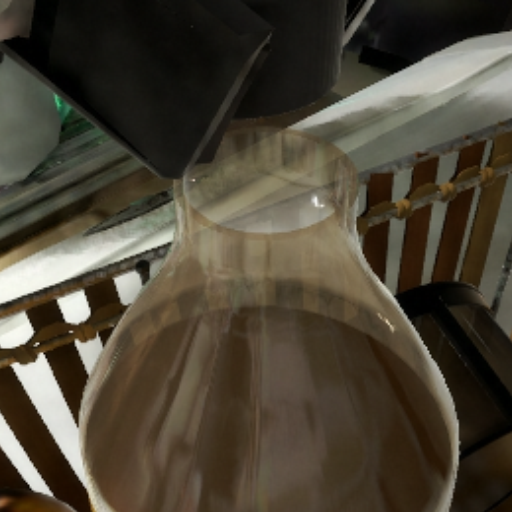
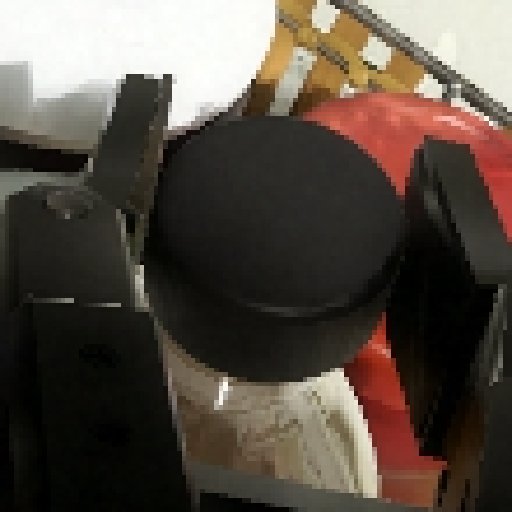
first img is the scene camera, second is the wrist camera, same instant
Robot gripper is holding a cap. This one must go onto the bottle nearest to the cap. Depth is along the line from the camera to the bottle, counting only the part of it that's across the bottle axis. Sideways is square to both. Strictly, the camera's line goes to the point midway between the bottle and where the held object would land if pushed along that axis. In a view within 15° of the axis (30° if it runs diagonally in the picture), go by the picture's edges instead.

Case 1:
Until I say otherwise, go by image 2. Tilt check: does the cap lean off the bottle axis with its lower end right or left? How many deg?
6° right
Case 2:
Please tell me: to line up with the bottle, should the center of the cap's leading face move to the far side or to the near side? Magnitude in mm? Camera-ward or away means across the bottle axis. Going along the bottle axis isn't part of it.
6.7 mm to the far side
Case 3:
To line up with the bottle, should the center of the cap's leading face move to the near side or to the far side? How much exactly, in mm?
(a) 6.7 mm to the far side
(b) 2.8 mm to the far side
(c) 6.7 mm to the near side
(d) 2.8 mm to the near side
a
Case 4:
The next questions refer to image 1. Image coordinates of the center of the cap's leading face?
(223, 65)
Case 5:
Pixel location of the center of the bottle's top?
(266, 178)
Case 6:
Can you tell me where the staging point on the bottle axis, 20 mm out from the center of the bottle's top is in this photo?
(268, 40)
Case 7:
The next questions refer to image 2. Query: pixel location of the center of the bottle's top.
(242, 294)
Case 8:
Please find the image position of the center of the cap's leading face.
(265, 275)
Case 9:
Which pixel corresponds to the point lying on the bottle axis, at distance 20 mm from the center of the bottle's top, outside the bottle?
(285, 206)
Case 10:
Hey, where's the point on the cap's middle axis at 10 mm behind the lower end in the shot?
(279, 225)
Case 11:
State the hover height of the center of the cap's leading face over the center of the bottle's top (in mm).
14.9
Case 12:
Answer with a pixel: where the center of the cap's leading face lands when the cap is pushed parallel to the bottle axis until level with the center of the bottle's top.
(233, 338)
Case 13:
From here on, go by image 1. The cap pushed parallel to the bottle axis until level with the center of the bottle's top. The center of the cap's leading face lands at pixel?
(225, 163)
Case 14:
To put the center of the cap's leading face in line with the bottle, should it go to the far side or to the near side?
Near side
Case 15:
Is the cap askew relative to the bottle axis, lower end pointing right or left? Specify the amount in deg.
3° left
